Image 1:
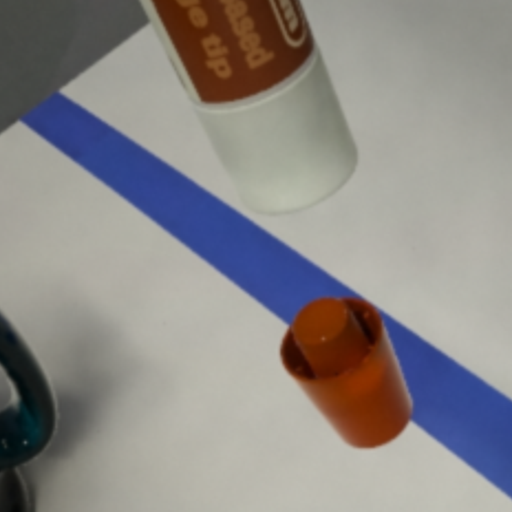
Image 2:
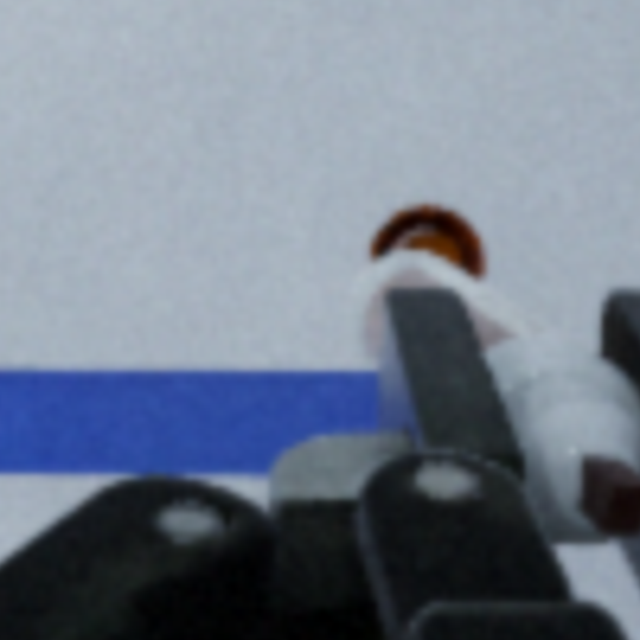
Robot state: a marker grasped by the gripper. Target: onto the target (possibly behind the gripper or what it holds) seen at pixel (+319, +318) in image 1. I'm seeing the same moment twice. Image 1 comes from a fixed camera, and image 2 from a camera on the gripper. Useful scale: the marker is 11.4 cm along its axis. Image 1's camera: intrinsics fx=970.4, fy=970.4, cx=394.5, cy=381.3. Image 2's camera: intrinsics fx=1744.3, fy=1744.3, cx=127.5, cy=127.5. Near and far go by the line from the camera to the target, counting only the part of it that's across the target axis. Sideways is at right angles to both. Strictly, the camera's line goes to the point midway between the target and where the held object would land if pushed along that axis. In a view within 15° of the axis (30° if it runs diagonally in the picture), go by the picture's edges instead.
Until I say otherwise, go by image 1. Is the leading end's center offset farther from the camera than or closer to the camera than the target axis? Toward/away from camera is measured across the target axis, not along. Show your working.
Leading end at (298, 174), target at (319, 318)
Gap along the axis ≈ 29.5 mm
Pushed straight on, it lands at (366, 312)
Its miss has a component of 16.7 px closer to the camera
Scale that way ≈ 4.36 px/mm
Offset = 16.7 / 4.36 = 3.8 mm
Answer: closer
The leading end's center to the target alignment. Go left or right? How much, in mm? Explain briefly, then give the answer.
Leading end at (298, 174), target at (319, 318)
Gap along the axis ≈ 29.5 mm
Pushed straight on, it lands at (366, 312)
Its miss has a component of 44.6 px right
Scale that way ≈ 6.22 px/mm
Offset = 44.6 / 6.22 = 7.2 mm
Answer: left, 7.2 mm
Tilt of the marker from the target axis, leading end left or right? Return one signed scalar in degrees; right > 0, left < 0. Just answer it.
-2
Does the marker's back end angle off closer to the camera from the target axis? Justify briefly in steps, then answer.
If it were straight, the marker would be seen about 54° from end-on
It's seen about 58° from end-on
Its back end leans 58 - 54 = 4° farther from the camera, so its leading end points closer to the camera
Answer: no
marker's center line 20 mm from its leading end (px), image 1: (240, 42)
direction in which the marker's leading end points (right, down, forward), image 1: [0.28, 0.65, 0.71]
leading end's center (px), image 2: (410, 312)
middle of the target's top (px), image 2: (431, 264)
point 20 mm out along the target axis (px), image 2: (445, 269)
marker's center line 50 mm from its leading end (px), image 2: (475, 372)
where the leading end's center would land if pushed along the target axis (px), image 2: (392, 299)
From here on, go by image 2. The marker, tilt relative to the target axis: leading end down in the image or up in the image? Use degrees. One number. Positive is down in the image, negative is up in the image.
-4
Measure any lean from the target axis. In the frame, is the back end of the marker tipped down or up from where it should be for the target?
down
